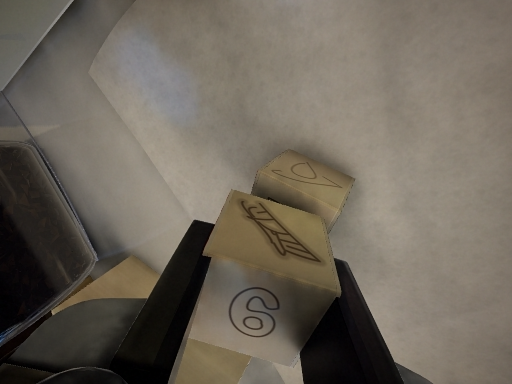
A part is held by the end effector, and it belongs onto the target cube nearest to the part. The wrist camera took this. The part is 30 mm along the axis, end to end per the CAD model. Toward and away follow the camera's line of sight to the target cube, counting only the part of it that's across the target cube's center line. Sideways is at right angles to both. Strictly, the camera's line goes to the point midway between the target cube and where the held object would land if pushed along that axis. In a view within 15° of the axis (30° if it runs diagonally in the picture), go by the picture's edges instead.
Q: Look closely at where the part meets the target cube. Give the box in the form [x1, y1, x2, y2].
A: [100, 94, 390, 384]
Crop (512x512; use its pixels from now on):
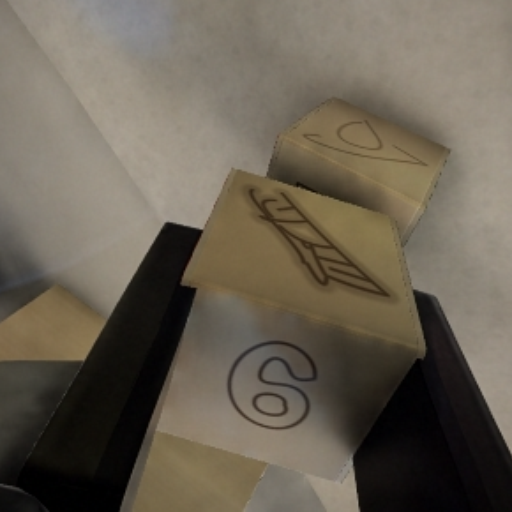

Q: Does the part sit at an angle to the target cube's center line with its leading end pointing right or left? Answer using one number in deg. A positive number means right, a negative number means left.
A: -19

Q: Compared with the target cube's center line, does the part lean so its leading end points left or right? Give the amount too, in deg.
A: left, 19°

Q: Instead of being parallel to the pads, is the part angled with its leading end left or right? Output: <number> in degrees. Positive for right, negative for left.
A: +3

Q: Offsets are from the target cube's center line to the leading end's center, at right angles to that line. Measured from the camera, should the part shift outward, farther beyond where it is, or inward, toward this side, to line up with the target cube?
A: Inward

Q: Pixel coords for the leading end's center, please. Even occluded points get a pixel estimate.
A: (289, 255)

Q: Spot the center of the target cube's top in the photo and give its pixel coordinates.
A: (322, 229)

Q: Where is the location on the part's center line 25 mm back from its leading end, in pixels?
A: (274, 365)

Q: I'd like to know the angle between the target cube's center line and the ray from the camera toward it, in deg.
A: 38°

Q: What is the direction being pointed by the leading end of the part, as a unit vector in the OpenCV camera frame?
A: [0.11, -0.45, 0.89]

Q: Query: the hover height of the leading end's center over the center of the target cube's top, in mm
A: 7.8 mm

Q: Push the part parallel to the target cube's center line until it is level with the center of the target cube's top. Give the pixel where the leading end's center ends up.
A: (306, 234)
